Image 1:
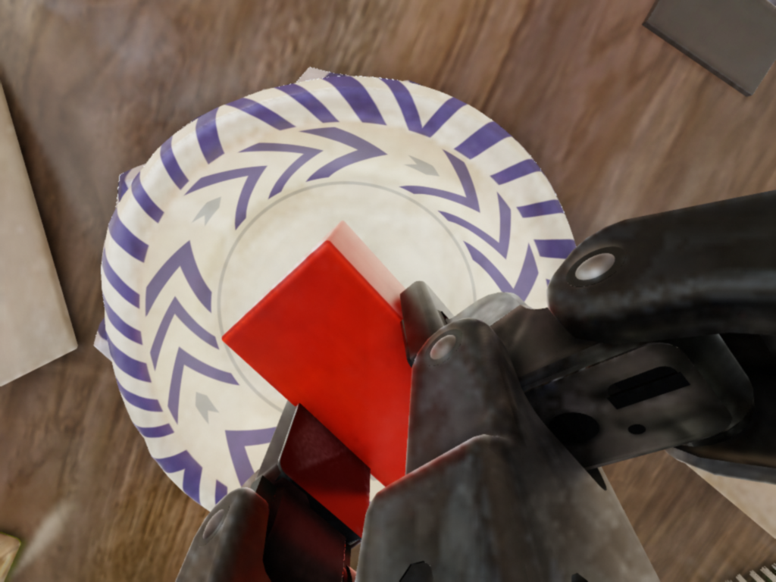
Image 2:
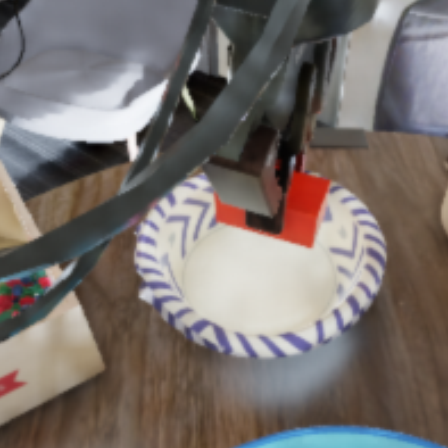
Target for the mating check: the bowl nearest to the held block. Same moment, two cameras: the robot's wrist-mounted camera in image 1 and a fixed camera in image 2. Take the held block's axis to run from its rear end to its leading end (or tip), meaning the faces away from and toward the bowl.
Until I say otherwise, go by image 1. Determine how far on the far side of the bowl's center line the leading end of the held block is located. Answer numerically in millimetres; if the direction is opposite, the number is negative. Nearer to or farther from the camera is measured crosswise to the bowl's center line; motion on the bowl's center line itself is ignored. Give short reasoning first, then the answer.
Image 1: leading end at [379, 336], bowl at [350, 344]
Image 2: leading end at [270, 217], bowl at [263, 240]
Let g be the gap along the axis, d the offset away from image 1's camera, and s the offset to the right in image 1
s ≈ 8.2 mm
In image 1 it looks -3.0 mm out along the axis: 0.36 g + 0.93 d - 0.09 s = -3.0
In image 2 it looks 14.0 mm out along the axis: 0.68 g - 0.65 d + 0.35 s = 14.0
Solving: g = 10.3 mm, d = -6.4 mm
So: -6.4
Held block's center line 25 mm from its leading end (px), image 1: [380, 383]
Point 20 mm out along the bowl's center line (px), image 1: [347, 372]
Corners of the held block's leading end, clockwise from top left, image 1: [262, 293], [342, 218], [487, 375], [409, 434]
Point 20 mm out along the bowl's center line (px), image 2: [264, 217]
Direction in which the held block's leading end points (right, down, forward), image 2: [-0.05, 0.63, 0.77]
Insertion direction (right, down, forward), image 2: [-0.04, 0.69, 0.73]
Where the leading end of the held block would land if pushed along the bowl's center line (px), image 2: [270, 229]
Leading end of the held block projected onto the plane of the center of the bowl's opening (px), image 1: [378, 324]

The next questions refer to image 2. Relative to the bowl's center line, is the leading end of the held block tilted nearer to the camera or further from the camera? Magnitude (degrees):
Further, 4°
